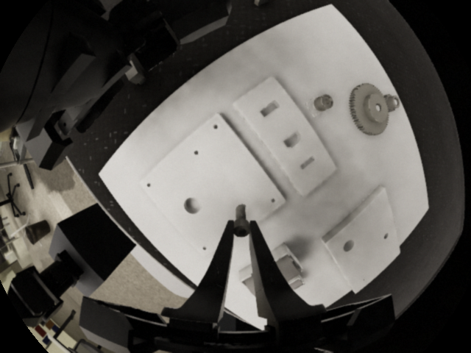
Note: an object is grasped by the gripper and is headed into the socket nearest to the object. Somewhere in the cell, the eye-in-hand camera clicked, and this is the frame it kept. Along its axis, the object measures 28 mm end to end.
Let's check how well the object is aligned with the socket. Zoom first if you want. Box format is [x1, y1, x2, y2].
[190, 160, 290, 260]
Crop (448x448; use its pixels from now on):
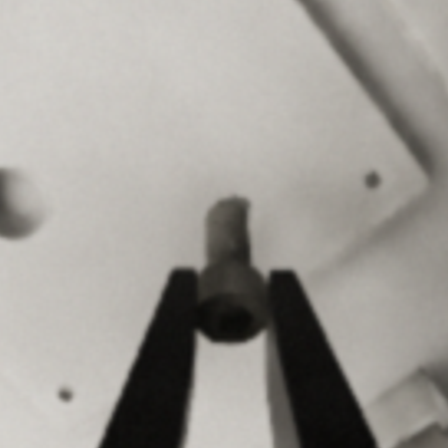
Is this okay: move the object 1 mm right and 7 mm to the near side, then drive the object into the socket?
No. That move goes the wrong way. Tilt the object's rear end 16° to the near side, pivoting on its leading end. Shift the object 1 mm right and 7 mm to the far side. Then guide it straight in.
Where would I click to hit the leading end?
(226, 217)
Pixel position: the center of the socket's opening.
(233, 214)
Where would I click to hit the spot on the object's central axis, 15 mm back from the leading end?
(228, 267)
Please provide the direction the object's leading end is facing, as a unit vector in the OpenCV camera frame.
[-0.01, -0.45, 0.89]
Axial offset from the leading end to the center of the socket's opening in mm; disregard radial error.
20 mm
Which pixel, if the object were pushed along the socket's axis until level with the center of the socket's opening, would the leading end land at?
(223, 184)
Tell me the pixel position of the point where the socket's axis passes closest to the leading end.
(237, 250)
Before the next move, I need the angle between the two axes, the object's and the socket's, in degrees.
16°
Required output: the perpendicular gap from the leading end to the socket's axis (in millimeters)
7 mm
